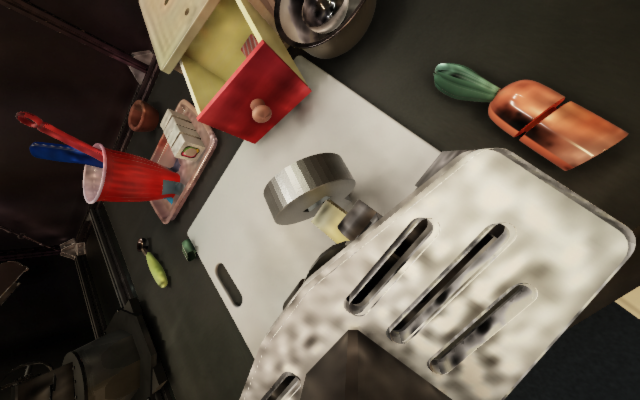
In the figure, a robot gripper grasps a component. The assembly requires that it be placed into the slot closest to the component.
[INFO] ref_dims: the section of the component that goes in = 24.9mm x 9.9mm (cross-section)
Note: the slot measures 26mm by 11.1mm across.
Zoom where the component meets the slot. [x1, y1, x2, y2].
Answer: [260, 180, 360, 280]
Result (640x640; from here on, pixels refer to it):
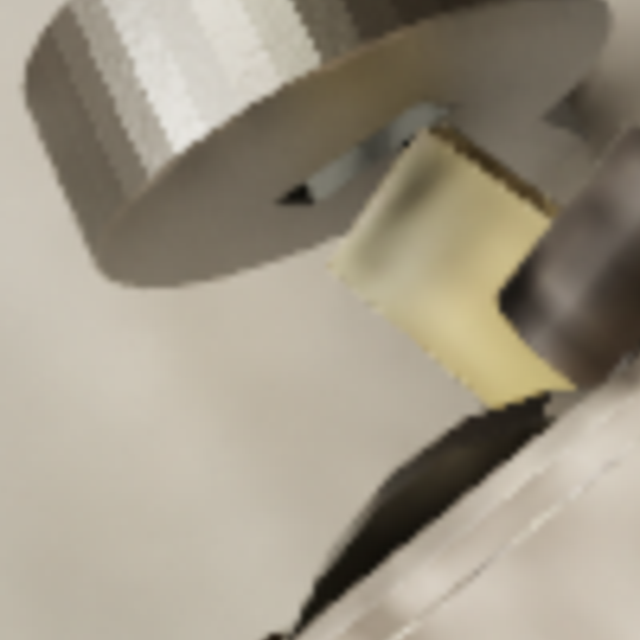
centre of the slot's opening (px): (363, 156)
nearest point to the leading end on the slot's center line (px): (380, 188)
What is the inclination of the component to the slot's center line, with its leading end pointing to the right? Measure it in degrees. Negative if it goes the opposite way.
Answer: -24
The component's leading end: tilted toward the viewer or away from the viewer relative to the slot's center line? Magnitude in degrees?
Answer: away, 2°
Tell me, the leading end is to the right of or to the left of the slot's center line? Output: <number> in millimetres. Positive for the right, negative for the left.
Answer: 0.4
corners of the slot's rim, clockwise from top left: (272, 204), (418, 103), (455, 108), (314, 203)
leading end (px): (386, 194)
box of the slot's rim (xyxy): [272, 103, 455, 204]
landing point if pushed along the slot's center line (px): (370, 162)
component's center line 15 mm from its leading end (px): (470, 261)
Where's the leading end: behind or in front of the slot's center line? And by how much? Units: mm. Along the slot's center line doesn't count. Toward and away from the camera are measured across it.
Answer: Unclear from this view: probably between 1.0 mm behind and 15.0 mm behind. I'd look again from closer, or from another side.
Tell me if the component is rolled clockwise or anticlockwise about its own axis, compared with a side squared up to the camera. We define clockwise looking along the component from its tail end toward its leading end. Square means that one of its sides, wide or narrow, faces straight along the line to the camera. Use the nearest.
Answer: anticlockwise
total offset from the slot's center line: 4.6 mm
